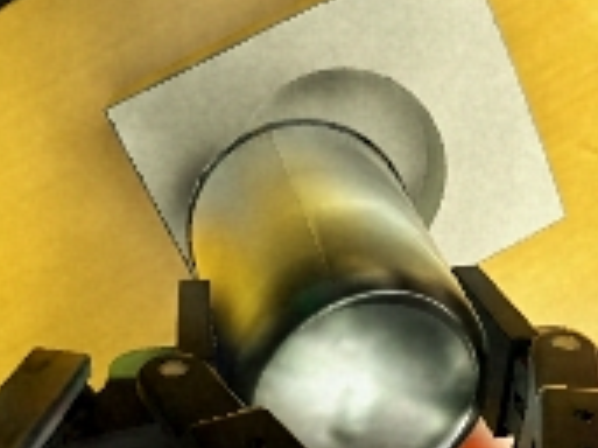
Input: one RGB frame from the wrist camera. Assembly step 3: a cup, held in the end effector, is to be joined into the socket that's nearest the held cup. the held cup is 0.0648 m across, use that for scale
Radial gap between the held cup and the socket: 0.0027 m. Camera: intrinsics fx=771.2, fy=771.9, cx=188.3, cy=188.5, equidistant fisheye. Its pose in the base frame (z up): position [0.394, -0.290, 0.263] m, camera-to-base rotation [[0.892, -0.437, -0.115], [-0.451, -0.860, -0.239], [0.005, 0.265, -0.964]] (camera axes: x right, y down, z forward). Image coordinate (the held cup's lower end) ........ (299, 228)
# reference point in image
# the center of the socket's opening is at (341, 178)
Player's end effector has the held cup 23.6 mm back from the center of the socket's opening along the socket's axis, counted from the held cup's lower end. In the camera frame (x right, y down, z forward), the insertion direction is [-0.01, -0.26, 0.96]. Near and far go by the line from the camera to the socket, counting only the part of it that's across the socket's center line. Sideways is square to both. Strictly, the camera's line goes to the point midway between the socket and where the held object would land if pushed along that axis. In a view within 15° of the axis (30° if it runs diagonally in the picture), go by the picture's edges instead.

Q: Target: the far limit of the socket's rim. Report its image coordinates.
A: (391, 266)
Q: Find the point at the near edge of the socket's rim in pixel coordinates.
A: (284, 84)
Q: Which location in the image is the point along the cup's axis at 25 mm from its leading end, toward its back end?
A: (313, 262)
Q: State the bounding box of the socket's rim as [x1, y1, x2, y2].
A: [230, 68, 446, 282]
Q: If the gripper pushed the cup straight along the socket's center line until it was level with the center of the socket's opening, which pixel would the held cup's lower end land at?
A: (288, 205)
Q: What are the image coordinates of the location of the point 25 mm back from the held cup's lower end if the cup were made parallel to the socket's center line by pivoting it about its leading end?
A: (313, 259)
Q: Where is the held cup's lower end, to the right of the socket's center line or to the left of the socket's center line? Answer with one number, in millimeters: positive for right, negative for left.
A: -18.4
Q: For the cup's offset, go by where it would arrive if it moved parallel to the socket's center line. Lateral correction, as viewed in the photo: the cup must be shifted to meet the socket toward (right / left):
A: Right
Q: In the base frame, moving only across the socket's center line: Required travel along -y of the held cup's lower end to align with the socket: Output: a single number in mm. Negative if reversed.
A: -0.3
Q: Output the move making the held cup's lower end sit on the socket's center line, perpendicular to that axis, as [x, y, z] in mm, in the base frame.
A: [18.5, 0.3, 0.0]
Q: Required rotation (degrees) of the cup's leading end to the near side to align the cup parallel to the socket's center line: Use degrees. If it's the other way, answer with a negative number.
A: -1
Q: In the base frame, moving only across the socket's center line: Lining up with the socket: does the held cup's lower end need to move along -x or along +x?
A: +x
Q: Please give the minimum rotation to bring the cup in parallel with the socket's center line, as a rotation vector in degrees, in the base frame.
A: [-1, 1, 0]
